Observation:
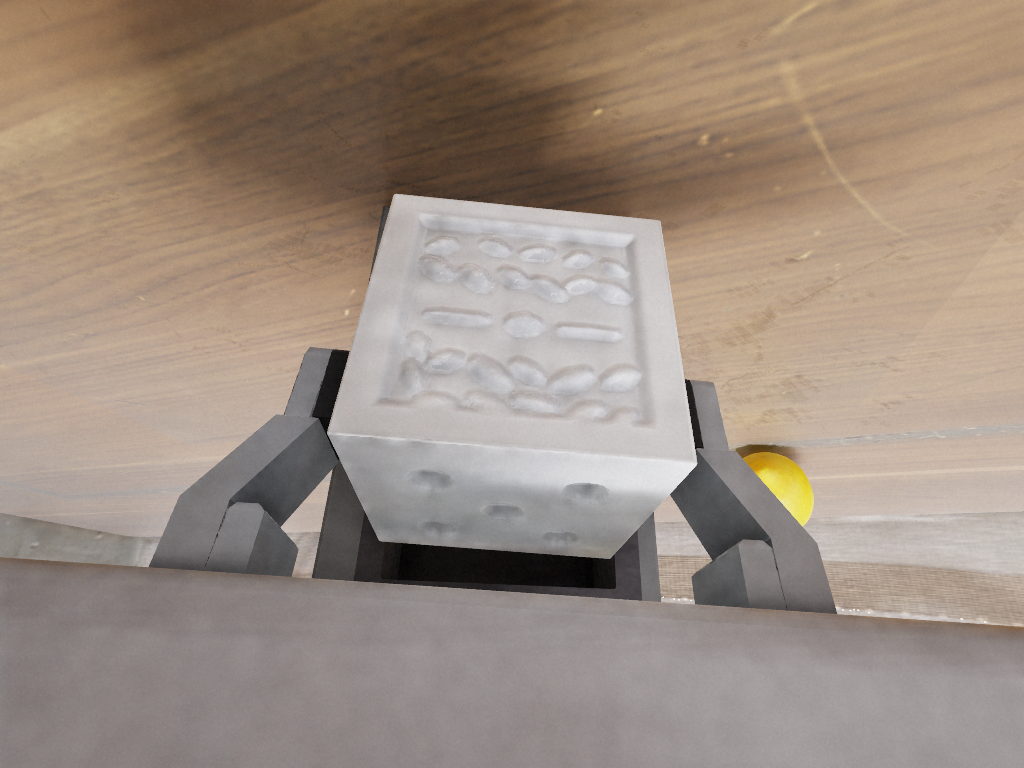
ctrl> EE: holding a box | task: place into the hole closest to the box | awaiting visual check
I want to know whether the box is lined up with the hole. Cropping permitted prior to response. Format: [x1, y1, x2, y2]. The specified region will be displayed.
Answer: [270, 270, 750, 750]
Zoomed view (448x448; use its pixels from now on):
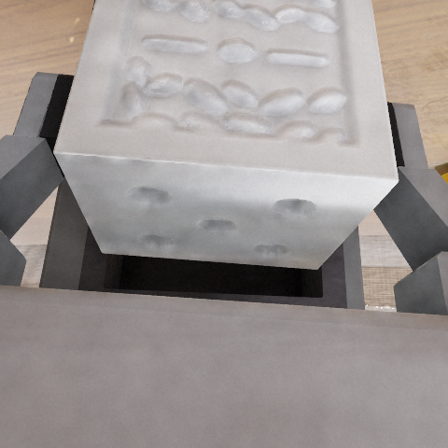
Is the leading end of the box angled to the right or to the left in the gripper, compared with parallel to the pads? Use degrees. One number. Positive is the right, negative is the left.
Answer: 0
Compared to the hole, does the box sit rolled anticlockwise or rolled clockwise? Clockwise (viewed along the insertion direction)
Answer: Clockwise
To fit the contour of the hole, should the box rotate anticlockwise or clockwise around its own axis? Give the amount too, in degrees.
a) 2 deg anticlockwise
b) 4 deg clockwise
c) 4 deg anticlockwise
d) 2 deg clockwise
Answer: a
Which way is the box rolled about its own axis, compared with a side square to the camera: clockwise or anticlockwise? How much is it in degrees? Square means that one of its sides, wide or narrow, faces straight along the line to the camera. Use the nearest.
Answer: Anticlockwise, 4 deg
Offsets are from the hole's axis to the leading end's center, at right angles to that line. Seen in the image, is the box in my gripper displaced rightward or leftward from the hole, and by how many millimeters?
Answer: Leftward, 1 mm
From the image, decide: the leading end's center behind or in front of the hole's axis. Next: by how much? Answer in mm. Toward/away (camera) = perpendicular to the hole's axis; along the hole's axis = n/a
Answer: Behind, 3 mm
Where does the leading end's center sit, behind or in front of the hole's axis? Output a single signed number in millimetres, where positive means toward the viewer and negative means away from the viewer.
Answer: -3
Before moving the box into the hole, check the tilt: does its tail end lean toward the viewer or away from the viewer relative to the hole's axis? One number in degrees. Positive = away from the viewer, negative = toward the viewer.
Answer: 7
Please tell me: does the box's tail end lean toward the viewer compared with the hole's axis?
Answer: No
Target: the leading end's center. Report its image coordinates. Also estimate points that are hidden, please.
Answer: [217, 163]
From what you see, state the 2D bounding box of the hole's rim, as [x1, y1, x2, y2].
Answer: [102, 91, 323, 298]
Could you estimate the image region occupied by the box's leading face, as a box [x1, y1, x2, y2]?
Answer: [101, 77, 318, 270]
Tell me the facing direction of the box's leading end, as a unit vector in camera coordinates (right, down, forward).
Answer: [-0.08, 0.54, 0.84]
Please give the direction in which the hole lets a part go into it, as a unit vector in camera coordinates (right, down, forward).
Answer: [-0.06, 0.44, 0.90]
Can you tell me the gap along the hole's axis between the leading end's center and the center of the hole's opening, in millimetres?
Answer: 12 mm
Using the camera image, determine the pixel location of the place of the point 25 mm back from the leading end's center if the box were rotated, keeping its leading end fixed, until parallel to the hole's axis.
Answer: [222, 127]
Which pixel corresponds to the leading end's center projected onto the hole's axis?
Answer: [220, 173]
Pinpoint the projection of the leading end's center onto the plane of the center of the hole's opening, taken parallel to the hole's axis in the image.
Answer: [215, 177]
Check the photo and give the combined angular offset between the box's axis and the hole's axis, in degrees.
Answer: 7 deg
